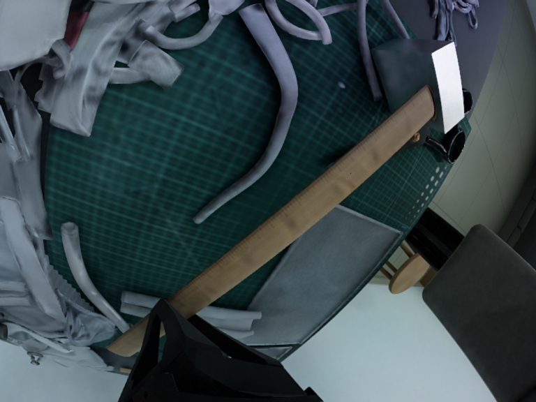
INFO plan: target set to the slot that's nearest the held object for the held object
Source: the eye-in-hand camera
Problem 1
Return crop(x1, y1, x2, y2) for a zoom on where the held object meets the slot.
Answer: crop(330, 30, 470, 170)
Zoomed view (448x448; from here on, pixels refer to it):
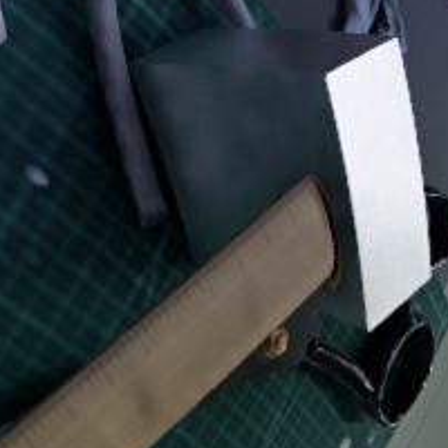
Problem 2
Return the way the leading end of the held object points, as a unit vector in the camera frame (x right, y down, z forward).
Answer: [0.77, -0.64, -0.08]
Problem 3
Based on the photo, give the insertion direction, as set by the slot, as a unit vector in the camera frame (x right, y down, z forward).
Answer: [0.82, -0.57, -0.08]
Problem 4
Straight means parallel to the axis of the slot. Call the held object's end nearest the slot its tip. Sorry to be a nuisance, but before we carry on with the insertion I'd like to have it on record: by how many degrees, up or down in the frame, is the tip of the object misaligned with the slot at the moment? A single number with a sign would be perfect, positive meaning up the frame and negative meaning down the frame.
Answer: +5°
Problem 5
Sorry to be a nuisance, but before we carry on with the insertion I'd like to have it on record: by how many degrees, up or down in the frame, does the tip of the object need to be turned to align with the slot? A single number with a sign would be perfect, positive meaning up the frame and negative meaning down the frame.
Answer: -5°
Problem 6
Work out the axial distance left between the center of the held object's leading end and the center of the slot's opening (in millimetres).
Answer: 10.1
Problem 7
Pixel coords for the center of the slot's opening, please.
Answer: (330, 235)
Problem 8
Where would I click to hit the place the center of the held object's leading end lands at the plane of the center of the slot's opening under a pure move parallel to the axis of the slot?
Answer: (347, 208)
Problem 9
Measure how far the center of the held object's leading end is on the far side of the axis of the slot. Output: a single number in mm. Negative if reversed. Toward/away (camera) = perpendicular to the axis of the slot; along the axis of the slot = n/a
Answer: -11.1
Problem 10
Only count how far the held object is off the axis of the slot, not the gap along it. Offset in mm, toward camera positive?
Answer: 11.1 mm
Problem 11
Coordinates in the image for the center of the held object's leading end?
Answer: (324, 225)
